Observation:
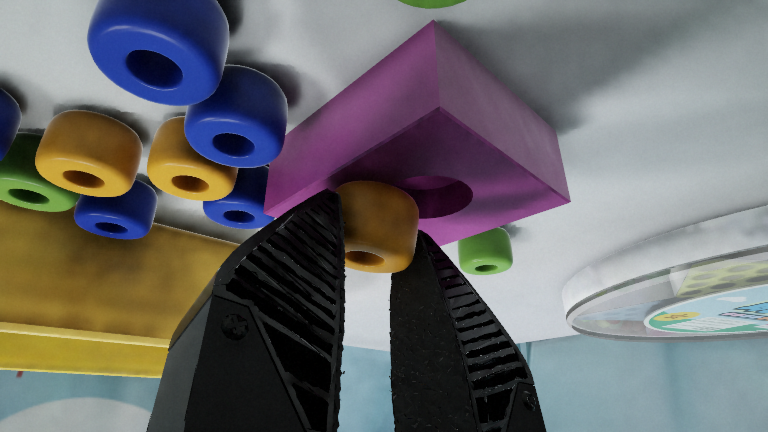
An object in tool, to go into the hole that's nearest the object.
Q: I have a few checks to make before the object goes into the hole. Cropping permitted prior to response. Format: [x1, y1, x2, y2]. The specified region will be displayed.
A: [240, 90, 540, 390]
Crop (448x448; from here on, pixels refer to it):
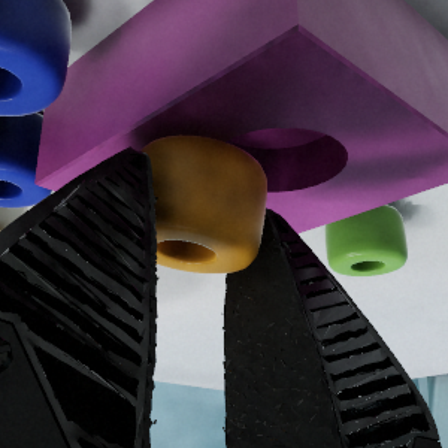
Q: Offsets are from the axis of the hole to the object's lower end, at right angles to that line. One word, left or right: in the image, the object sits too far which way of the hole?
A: left
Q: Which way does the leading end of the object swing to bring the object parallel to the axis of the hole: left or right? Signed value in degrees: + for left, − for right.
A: 9.0
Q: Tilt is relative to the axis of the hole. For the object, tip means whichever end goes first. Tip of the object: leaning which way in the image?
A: Right
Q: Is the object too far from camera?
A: No
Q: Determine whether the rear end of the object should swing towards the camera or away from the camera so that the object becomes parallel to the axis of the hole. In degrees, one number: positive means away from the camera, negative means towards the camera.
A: 1.0
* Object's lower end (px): (202, 166)
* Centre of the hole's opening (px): (278, 163)
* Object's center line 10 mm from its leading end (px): (194, 209)
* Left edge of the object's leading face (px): (139, 158)
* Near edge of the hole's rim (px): (281, 127)
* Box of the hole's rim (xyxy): [210, 127, 347, 192]
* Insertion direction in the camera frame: [0.00, -0.90, 0.43]
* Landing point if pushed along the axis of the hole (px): (202, 155)
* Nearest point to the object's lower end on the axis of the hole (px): (279, 173)
